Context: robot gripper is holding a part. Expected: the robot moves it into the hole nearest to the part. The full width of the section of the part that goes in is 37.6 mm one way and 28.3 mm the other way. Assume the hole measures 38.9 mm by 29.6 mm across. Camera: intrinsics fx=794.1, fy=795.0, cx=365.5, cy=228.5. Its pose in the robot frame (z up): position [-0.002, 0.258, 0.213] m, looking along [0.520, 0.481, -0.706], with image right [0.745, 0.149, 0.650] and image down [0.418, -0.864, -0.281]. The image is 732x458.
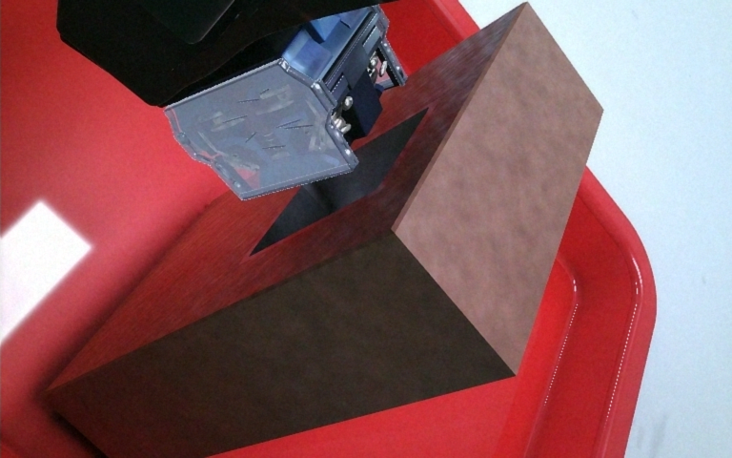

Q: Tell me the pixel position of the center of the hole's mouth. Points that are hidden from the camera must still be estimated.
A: (337, 182)

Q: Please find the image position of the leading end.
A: (324, 140)

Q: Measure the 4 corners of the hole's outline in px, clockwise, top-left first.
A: (307, 177), (431, 105), (377, 189), (246, 258)

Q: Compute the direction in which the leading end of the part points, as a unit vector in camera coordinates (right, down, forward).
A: [0.53, 0.70, 0.47]

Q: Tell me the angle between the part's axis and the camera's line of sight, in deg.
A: 69°

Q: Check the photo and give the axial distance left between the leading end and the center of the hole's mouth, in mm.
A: 9 mm

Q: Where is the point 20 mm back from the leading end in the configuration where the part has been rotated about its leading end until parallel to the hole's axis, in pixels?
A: (257, 60)

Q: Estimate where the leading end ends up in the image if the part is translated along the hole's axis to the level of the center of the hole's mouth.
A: (352, 172)

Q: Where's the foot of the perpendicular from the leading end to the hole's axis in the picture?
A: (310, 150)

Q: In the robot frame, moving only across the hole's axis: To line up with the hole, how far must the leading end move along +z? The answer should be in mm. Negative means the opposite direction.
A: -4

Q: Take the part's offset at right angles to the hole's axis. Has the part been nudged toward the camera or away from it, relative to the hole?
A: Toward it

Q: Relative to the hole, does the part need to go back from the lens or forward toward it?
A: Back from the lens, 2 mm.

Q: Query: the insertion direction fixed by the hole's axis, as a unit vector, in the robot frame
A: [0.92, -0.39, 0.00]

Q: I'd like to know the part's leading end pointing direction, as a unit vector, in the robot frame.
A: [0.94, -0.30, -0.18]

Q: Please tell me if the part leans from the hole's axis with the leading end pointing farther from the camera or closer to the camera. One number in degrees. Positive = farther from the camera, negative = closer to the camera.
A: 11

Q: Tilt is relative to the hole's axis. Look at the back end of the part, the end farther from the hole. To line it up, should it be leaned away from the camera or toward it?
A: Away

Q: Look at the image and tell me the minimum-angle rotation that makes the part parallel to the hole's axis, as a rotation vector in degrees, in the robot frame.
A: [-4, -10, -5]

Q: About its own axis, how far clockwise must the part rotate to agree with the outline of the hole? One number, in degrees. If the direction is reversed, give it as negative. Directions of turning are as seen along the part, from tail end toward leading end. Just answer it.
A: -4
